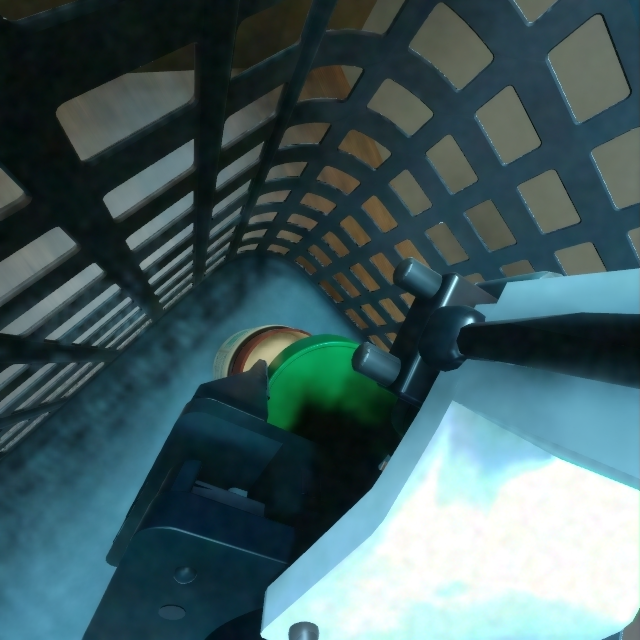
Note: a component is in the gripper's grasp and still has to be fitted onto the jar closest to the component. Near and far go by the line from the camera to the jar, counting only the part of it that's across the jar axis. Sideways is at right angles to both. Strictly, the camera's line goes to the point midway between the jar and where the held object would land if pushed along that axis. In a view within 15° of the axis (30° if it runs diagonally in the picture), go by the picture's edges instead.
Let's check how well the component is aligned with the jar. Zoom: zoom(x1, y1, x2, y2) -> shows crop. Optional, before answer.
zoom(200, 280, 430, 510)
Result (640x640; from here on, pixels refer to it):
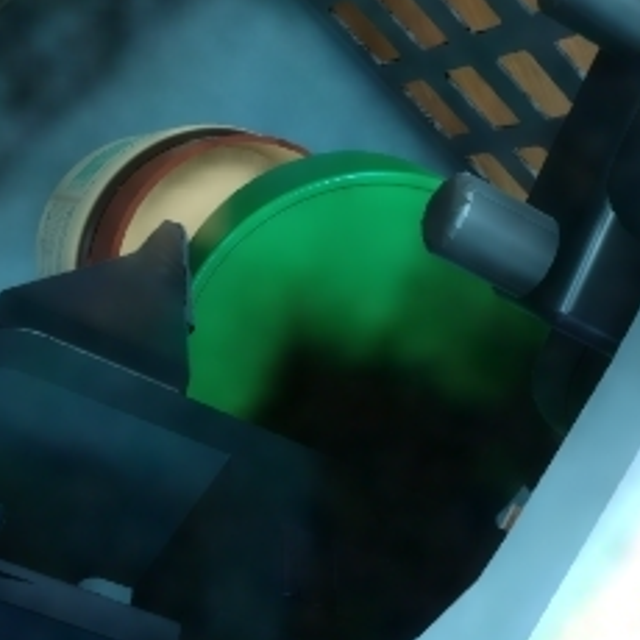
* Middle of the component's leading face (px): (345, 331)
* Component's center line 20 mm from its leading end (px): (372, 376)
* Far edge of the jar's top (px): (366, 314)
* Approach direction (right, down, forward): [-0.46, 0.07, 0.88]
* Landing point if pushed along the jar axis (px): (281, 308)

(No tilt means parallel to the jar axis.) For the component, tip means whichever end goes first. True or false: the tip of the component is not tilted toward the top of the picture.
False

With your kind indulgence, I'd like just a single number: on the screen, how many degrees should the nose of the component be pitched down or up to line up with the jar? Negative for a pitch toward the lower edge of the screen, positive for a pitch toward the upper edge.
-14°

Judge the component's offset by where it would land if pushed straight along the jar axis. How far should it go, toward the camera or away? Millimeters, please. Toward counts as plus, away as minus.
+9.3 mm

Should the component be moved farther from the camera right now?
No

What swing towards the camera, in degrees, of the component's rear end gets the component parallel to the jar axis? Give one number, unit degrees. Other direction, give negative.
-12

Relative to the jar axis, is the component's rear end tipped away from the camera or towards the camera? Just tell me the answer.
Towards

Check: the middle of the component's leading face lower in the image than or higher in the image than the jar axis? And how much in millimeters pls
Lower, 4.5 mm

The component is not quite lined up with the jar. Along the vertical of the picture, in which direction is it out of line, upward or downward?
Downward
